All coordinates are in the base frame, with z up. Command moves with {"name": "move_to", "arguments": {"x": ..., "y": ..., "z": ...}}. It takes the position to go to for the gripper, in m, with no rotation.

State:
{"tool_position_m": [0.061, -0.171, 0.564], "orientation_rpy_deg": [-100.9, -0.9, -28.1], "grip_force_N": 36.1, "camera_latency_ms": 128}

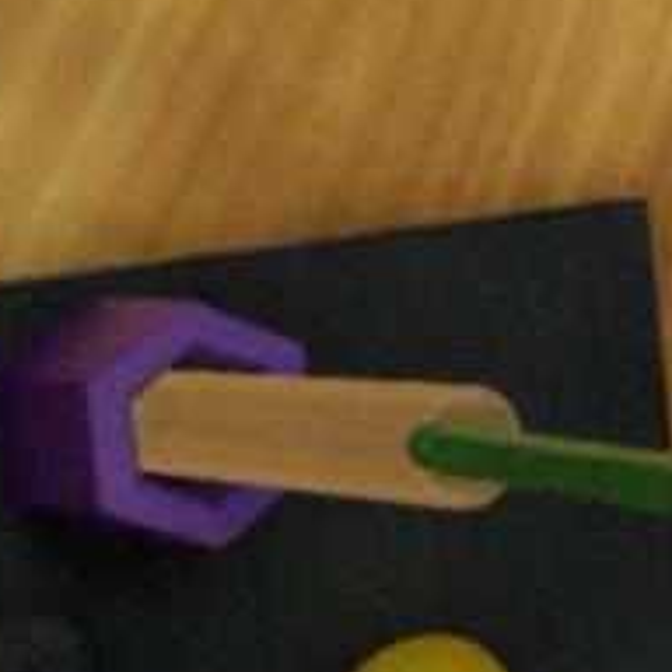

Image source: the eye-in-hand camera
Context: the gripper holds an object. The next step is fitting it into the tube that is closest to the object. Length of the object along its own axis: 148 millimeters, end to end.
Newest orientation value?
[-100.9, -0.9, -28.1]

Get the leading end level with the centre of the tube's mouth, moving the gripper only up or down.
{"name": "move_to", "arguments": {"x": 0.061, "y": -0.171, "z": 0.557}}
